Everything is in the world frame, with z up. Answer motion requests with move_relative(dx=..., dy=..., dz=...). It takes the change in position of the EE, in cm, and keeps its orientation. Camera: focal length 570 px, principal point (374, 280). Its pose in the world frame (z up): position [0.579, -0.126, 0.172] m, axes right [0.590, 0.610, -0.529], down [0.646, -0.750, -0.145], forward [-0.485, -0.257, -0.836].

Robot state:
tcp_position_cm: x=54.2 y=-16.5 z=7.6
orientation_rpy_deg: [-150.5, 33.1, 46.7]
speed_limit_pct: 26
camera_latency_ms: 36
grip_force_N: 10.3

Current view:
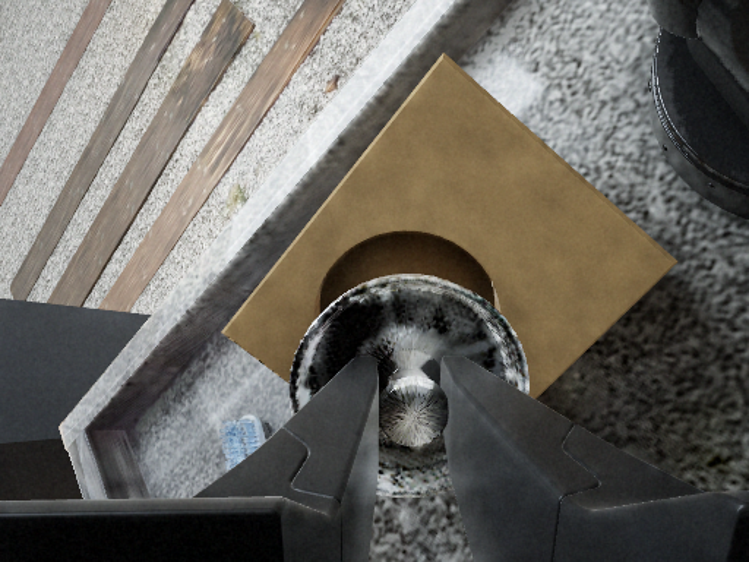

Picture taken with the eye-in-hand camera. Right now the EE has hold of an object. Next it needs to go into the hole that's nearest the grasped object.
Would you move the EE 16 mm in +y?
move_relative(dx=0.0, dy=1.6, dz=0.0)
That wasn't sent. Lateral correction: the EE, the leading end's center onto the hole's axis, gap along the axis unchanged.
move_relative(dx=0.0, dy=0.0, dz=0.0)
